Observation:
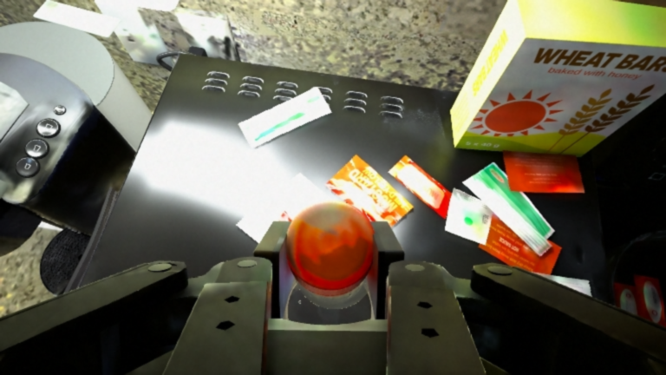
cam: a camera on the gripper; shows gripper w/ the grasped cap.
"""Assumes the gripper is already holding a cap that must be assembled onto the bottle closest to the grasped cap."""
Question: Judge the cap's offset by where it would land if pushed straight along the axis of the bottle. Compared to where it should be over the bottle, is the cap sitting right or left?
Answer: left

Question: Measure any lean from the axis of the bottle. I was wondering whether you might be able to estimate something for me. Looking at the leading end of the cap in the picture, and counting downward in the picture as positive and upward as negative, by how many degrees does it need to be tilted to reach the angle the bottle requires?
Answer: +3.1°

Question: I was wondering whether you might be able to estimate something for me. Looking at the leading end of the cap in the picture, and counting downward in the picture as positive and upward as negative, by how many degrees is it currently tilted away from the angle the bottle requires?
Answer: -3.1°
